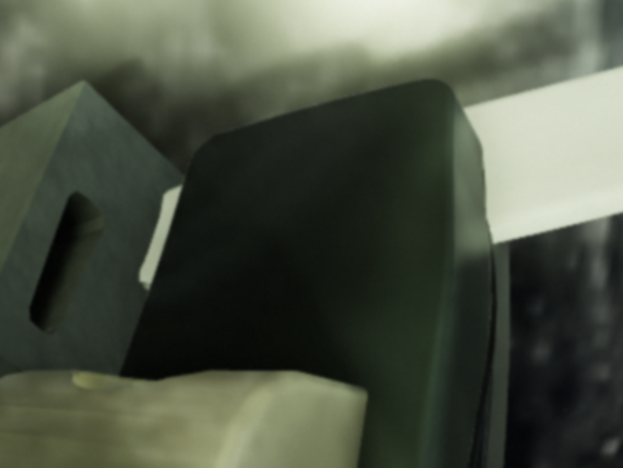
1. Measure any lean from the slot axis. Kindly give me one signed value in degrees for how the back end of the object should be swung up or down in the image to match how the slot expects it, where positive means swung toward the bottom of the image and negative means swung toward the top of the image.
-7°
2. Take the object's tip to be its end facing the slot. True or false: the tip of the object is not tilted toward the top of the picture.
False
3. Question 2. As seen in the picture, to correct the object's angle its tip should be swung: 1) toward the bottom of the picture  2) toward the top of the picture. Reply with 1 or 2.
1
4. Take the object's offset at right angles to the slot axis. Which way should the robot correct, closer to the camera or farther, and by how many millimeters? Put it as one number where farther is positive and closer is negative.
-6.2 mm
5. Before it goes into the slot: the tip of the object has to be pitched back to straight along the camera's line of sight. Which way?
Away from the lens
